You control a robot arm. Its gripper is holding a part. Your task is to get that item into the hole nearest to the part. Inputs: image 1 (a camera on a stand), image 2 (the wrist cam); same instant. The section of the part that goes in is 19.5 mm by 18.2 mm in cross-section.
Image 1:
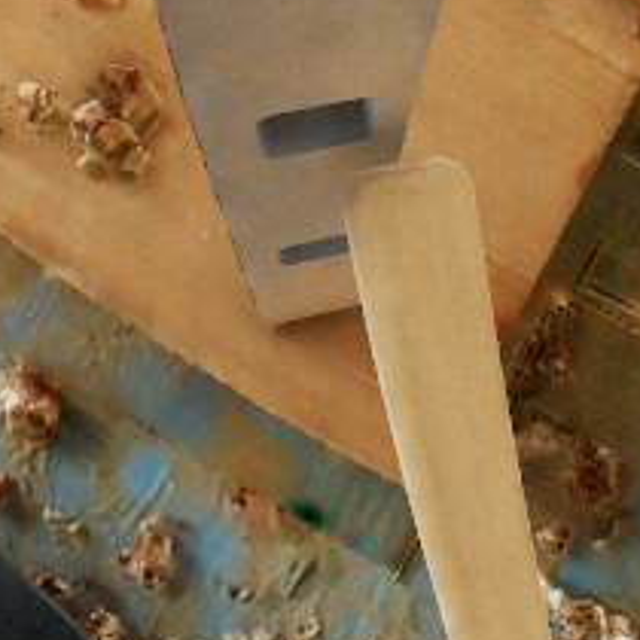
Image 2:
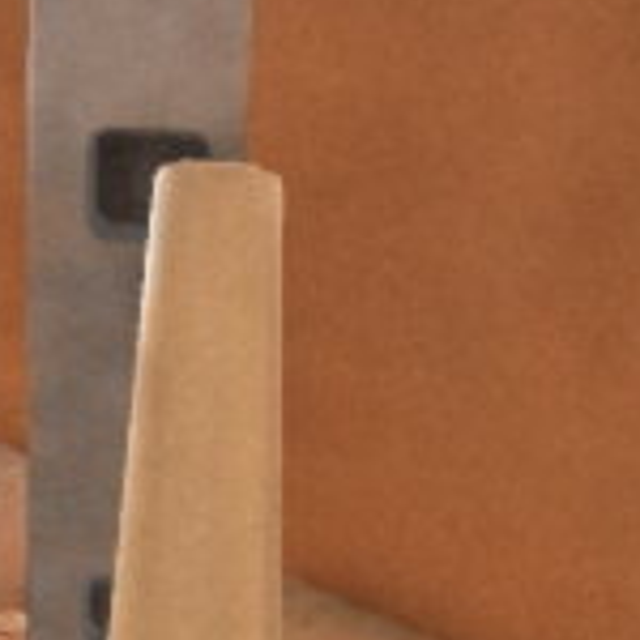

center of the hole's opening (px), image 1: (319, 129)
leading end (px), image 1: (400, 168)
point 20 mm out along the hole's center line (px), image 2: (138, 209)
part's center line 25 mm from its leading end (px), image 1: (427, 315)
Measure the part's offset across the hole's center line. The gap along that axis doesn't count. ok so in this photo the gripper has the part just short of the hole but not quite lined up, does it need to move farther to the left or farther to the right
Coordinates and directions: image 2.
farther to the left
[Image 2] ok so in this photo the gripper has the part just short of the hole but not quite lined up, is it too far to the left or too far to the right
too far to the right
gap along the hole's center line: 9.2 mm
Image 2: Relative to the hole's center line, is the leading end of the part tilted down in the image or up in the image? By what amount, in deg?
28° up
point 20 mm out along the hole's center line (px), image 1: (346, 248)
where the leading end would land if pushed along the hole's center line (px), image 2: (217, 191)
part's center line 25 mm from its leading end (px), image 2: (210, 309)
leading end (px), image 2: (216, 201)
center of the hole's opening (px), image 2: (147, 186)
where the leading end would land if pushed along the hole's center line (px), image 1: (388, 116)
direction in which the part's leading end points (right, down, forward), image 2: [0.03, -0.65, 0.76]
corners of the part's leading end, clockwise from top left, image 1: (337, 173), (439, 152), (469, 164), (357, 188)
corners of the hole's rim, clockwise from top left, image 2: (86, 126), (211, 131), (207, 245), (84, 240)
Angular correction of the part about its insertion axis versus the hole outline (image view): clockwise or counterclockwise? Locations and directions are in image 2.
counterclockwise
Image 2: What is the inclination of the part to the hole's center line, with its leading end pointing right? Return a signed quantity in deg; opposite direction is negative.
+1
